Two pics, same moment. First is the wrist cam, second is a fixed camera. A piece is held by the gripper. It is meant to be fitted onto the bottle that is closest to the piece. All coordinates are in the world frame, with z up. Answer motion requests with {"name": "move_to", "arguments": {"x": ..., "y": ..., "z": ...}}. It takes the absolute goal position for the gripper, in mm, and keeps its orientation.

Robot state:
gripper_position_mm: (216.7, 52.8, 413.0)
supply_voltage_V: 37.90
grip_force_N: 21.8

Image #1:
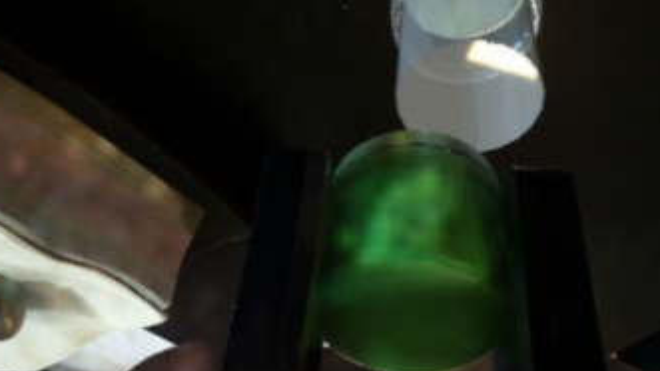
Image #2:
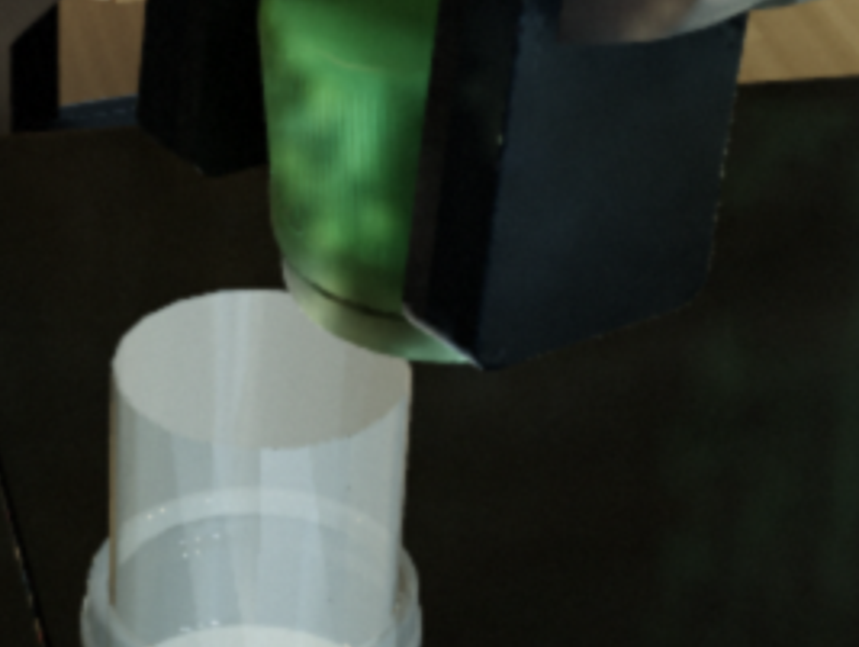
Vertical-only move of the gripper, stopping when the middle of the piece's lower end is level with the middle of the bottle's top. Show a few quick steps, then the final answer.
Now at (216.7, 52.8, 413.0)
Move by (0.0, 0.0, -8.2)
x: 216.7 + 0.0 = 216.7
y: 52.8 + 0.0 = 52.8
z: 413.0 - 8.2 = 404.8
Answer: {"name": "move_to", "arguments": {"x": 216.7, "y": 52.8, "z": 404.8}}
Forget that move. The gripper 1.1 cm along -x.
{"name": "move_to", "arguments": {"x": 205.7, "y": 52.8, "z": 413.0}}
